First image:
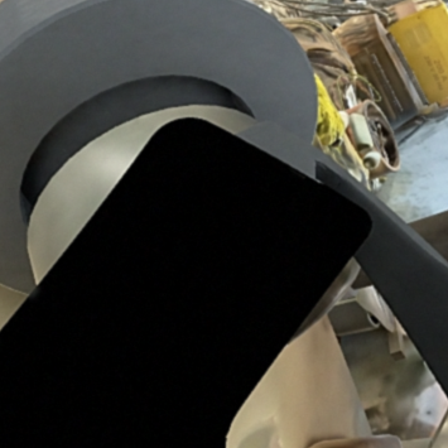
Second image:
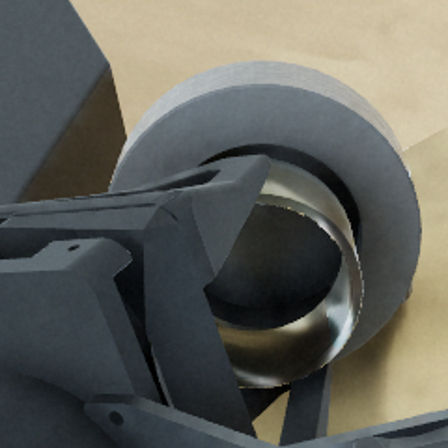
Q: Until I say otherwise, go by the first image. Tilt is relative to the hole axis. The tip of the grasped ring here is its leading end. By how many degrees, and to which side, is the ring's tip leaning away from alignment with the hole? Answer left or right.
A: 2 degrees, left
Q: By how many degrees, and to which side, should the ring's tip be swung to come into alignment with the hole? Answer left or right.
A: 2 degrees, right
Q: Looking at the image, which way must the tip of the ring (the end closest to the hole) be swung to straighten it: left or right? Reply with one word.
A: right
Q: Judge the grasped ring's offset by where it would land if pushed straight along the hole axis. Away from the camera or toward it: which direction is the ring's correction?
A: Away from the camera.
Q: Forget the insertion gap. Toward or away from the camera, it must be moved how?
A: Away from the camera
